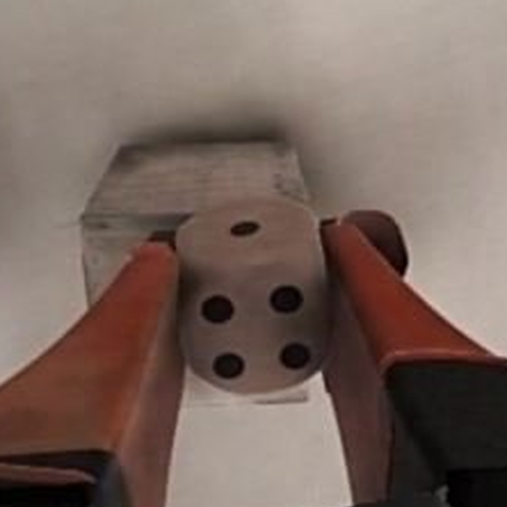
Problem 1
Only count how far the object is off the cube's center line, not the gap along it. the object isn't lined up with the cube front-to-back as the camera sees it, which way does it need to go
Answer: back, away from the camera
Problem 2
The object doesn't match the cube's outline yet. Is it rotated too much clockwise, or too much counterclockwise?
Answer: It's rotated too much counterclockwise.
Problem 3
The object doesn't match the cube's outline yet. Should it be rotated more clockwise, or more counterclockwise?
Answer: It should be rotated more clockwise.
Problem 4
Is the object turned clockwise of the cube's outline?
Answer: No.
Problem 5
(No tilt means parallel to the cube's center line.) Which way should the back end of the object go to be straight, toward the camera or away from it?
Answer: Toward the camera, by 2°.
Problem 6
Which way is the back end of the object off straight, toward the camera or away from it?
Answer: Away from the camera, by 2°.
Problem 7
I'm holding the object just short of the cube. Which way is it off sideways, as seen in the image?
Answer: Right.
